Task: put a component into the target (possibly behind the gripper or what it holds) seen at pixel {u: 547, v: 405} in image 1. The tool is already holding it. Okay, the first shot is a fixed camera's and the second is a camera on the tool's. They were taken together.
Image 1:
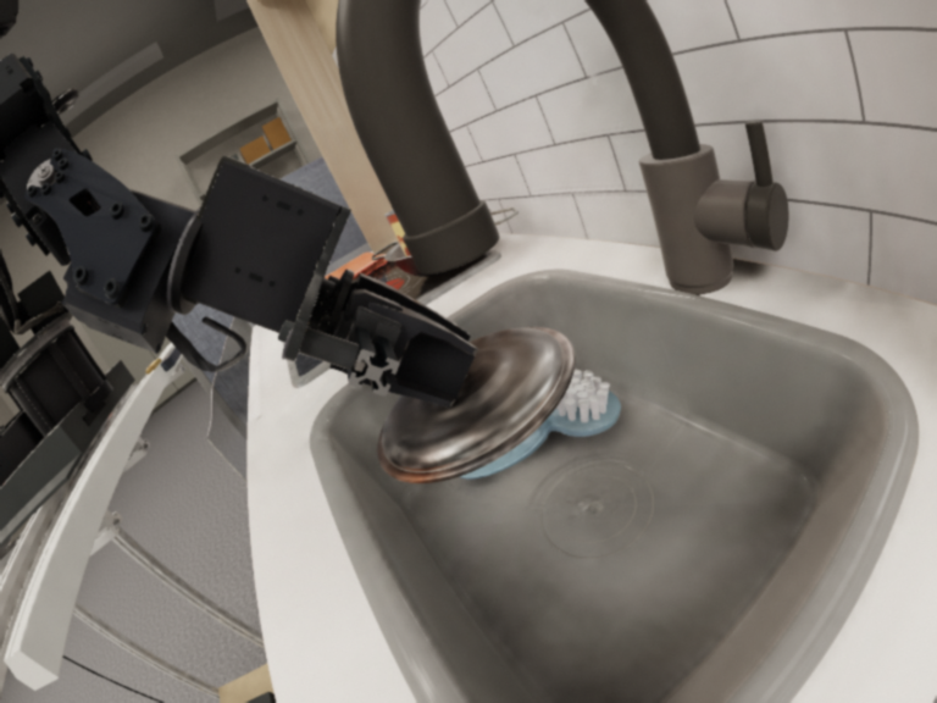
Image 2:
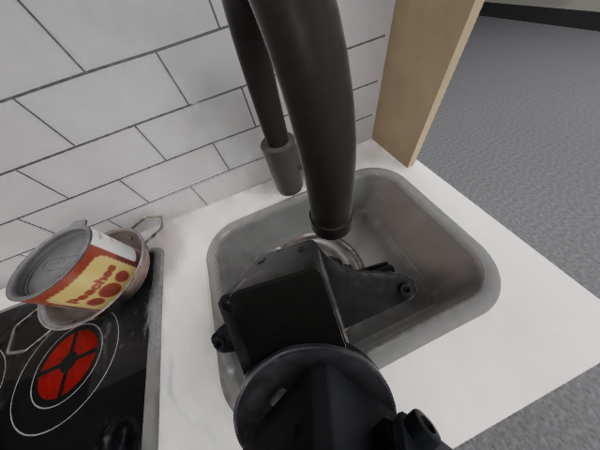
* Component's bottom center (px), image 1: (470, 396)
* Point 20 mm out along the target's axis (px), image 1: (531, 363)
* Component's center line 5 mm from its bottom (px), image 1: (464, 387)
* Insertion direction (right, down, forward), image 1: [0.39, 0.79, 0.47]
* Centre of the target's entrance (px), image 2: (330, 254)
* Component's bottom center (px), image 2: (313, 280)
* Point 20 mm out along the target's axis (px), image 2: (330, 244)
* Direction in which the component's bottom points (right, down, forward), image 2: [0.25, 0.44, 0.87]
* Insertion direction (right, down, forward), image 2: [0.16, 0.54, 0.83]
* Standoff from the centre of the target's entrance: 6.2 mm
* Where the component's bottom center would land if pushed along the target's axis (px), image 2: (314, 282)
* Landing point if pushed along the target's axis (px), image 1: (476, 407)
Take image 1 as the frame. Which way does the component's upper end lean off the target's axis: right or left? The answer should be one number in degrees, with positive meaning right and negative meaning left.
-6
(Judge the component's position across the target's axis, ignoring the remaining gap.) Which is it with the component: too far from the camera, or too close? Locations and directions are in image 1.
Too far from the camera, 18.1 mm.
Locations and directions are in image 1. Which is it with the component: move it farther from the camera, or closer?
Move it closer to the camera, 18.1 mm.
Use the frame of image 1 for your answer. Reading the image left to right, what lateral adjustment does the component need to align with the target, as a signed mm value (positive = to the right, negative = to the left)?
+25.8 mm
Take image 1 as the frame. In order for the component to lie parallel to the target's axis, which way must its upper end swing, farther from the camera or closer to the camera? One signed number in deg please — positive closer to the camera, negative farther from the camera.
5
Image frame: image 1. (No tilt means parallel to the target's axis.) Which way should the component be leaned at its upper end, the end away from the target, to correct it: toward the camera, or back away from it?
Toward the camera
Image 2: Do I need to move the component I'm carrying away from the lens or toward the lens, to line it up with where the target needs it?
I need to move it away from the lens.
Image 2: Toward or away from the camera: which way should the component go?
Away from the camera
